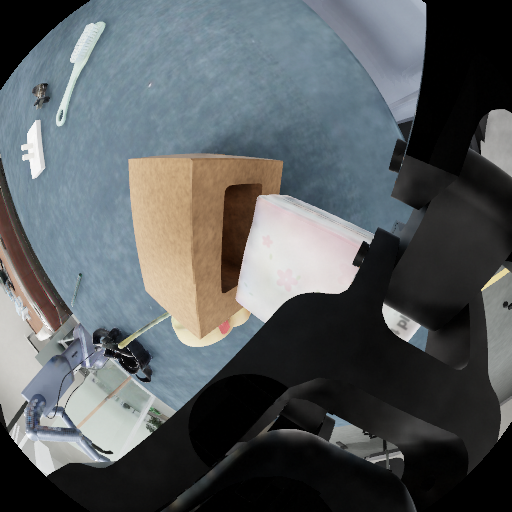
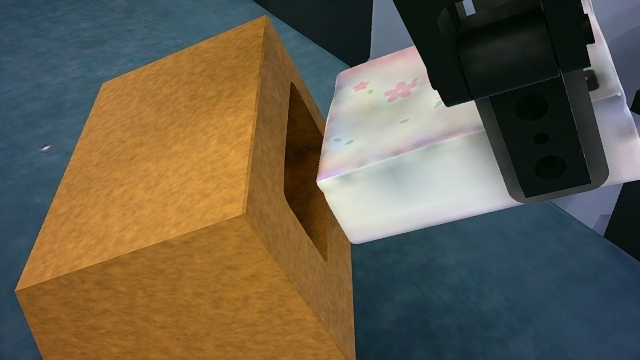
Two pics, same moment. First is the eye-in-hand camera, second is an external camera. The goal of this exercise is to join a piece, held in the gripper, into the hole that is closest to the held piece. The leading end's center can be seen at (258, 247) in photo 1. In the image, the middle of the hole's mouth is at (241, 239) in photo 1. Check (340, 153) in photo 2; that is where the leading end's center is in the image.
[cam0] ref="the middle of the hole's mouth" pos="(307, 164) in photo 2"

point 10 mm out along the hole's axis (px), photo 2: (339, 153)
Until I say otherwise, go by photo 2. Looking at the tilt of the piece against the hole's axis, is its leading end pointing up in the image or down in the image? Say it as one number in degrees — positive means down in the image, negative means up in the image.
-2.6
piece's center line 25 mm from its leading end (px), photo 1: (304, 273)
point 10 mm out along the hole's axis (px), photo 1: (257, 246)
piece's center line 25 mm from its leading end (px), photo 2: (424, 128)
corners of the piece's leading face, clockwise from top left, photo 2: (334, 70), (365, 130), (348, 247), (308, 182)
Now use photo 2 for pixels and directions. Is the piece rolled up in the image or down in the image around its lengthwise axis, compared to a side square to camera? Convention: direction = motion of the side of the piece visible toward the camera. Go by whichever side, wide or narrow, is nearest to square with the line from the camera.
down
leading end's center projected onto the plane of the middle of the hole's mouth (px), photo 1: (240, 240)
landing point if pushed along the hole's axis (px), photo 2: (307, 164)
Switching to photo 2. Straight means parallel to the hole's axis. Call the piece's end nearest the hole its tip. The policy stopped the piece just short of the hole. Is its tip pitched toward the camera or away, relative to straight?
Its tip is pitched away from the camera.
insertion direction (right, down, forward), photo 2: [-0.91, 0.31, 0.27]
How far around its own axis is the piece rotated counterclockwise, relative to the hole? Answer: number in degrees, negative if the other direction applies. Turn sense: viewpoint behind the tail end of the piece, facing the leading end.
-3.5
